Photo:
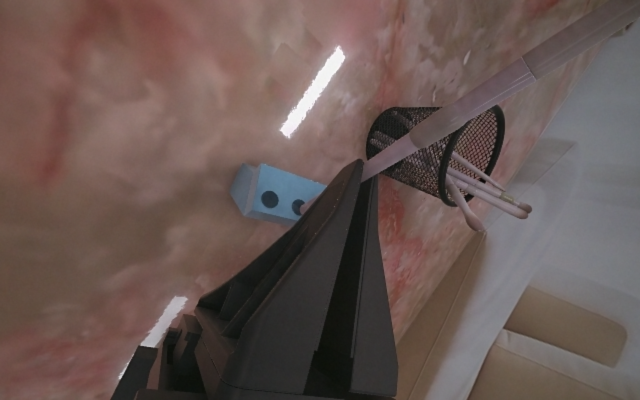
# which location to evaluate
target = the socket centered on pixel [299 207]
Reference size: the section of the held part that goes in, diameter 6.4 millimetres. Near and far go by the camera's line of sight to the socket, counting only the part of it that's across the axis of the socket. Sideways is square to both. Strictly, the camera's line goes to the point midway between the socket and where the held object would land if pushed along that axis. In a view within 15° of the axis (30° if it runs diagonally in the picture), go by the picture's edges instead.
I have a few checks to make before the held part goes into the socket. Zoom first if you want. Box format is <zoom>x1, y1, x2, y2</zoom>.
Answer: <zoom>240, 170, 340, 270</zoom>
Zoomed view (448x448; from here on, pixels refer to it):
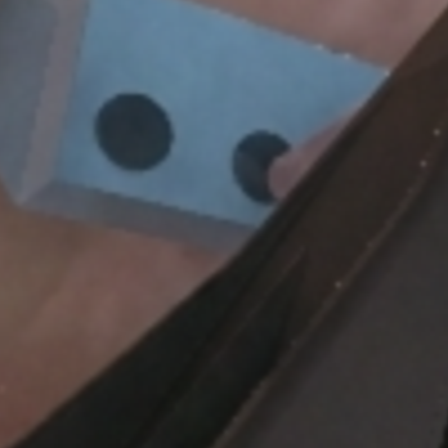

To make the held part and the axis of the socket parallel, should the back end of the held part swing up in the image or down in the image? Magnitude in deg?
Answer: 4 deg down

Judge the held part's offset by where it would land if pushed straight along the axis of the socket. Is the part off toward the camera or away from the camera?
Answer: toward the camera

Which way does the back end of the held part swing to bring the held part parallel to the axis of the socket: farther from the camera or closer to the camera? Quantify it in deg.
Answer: Unclear from this view: somewhere between 9 deg closer and 20 deg farther. I'd look again from closer, or from another side.
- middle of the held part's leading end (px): (279, 185)
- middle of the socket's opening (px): (266, 167)
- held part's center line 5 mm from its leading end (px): (298, 173)
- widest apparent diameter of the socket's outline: 76 px
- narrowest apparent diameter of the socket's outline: 65 px
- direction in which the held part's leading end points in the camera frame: [-0.56, 0.35, 0.75]
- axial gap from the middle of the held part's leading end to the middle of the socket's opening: 13 mm
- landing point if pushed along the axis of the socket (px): (237, 204)
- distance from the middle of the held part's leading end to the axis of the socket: 8 mm
